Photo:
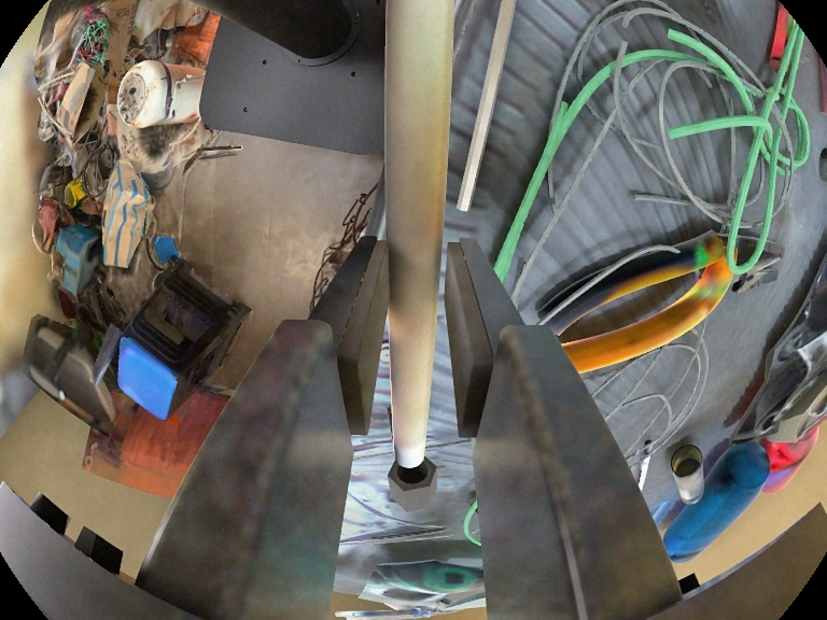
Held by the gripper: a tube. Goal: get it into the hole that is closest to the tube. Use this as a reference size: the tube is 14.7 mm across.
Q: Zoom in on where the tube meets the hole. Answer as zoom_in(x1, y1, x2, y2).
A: zoom_in(340, 340, 500, 500)
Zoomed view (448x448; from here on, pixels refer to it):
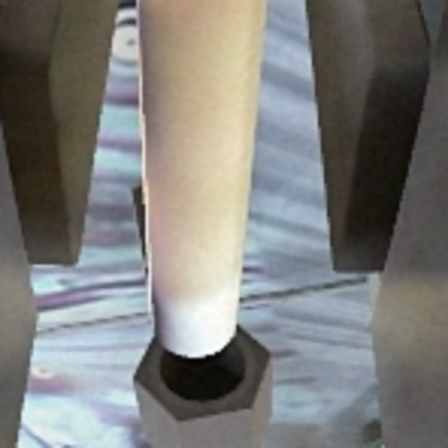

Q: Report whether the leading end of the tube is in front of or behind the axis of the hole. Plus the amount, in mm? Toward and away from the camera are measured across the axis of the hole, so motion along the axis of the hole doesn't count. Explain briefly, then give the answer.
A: Leading end at (193, 322), hole at (202, 365)
Gap along the axis ≈ 11.4 mm
Pushed straight in, it lands at (197, 355)
Its miss has a component of 10.0 px away from the viewer
Scale that way ≈ 4.43 px/mm
Offset = 10.0 / 4.43 = 2.3 mm
Final answer: behind, 2.3 mm

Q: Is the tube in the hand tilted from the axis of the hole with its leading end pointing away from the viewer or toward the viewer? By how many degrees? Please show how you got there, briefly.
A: If it were straight, the tube would be seen about 35° from end-on
It's seen about 29° from end-on
Its back end leans 35 - 29 = 6° toward the viewer, so its leading end points away from the viewer
Final answer: away, 6°

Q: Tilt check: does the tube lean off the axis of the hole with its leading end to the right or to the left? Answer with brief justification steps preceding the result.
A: Leading end at (193, 322)
50 mm back along its center line: (197, 144)
If it were straight, that would be at (174, 117)
The difference has a component of 20.9 px to the right
At about 7.36 px/mm, that's 20.9 / 7.36 = 2.8 mm
Its back end leans asin(2.8 / 50) = 3° that way, so its leading end points to the left
Final answer: left

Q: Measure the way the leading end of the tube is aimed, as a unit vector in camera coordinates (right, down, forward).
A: [-0.02, 0.81, 0.59]

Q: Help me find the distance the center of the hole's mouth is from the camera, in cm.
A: 17.5 cm

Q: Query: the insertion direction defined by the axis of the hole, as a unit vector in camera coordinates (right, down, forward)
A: [0.05, 0.86, 0.50]
